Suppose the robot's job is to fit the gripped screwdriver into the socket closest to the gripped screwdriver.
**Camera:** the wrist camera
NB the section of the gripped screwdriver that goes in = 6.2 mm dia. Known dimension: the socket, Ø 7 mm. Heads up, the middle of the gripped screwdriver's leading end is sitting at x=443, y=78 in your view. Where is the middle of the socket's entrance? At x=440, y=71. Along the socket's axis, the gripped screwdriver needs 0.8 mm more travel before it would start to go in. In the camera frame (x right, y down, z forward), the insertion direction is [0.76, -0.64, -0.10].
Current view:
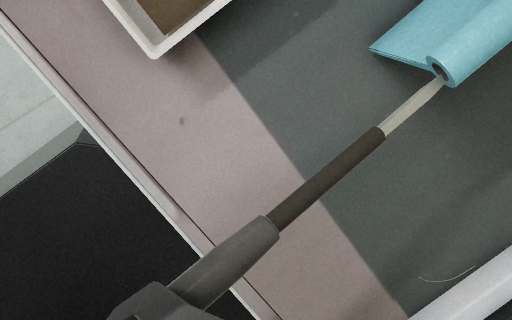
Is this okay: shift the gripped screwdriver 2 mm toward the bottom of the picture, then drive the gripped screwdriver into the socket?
Not yet. That move goes the wrong way. Swing the gripped screwdriver's back end 17.3 degrees further from the camera, pivoting on its leading end. Shift the gripped screwdriver 2 mm toward the top of the picture. Then push it straight in.
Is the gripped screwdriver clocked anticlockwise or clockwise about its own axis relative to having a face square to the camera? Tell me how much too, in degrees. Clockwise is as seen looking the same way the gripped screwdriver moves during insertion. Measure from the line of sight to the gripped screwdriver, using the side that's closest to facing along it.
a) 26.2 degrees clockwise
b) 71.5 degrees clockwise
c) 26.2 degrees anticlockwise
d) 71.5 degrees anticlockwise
a
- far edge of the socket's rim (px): x=437, y=73
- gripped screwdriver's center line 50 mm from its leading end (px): x=327, y=177
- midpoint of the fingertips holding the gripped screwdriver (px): x=153, y=314
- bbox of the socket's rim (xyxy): [432, 63, 448, 80]
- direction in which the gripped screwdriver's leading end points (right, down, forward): [0.76, -0.62, 0.20]
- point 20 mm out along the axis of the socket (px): x=390, y=112
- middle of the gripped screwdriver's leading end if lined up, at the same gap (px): x=438, y=73
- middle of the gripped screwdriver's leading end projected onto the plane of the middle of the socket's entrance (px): x=445, y=77
